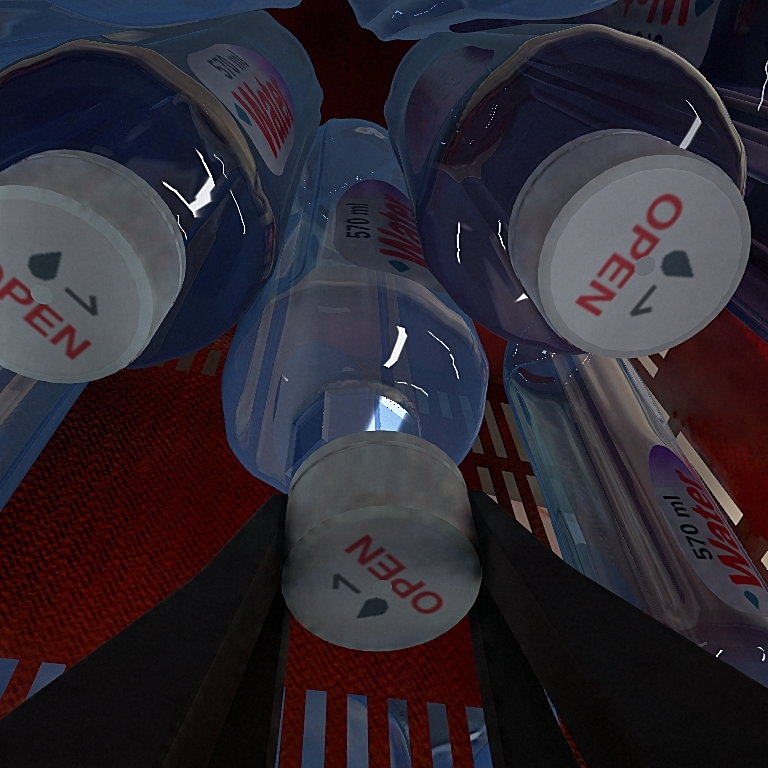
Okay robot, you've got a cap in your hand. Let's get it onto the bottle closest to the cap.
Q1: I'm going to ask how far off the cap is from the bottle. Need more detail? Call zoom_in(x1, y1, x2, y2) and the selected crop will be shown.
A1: zoom_in(200, 350, 570, 720)
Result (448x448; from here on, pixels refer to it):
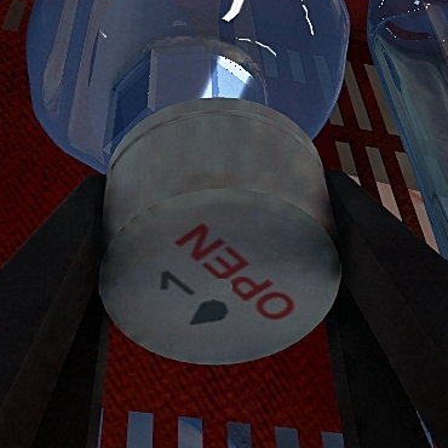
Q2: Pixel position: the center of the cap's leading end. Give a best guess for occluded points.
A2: (214, 186)
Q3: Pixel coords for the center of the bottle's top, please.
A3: (189, 171)
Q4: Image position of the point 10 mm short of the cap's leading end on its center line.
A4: (217, 234)
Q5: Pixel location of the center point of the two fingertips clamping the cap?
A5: (215, 204)
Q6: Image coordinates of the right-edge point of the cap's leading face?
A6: (323, 182)
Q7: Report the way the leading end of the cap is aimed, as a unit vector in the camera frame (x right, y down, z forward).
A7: [-0.05, -0.48, 0.87]
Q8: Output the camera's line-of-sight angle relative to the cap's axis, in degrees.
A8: 39.5
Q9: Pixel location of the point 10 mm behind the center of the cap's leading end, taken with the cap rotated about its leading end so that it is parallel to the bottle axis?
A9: (217, 236)
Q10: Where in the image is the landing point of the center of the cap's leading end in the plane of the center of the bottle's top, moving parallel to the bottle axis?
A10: (214, 171)
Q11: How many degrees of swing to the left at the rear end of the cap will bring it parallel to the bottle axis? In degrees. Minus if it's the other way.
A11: +0.2
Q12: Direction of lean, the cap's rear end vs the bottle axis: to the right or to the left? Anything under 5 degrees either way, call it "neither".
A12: neither
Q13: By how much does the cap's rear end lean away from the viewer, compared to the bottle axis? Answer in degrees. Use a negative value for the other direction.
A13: -2.4
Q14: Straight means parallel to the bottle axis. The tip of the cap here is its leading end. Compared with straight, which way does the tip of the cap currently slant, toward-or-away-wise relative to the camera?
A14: Away from the camera
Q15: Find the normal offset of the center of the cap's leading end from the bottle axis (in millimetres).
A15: 3.8
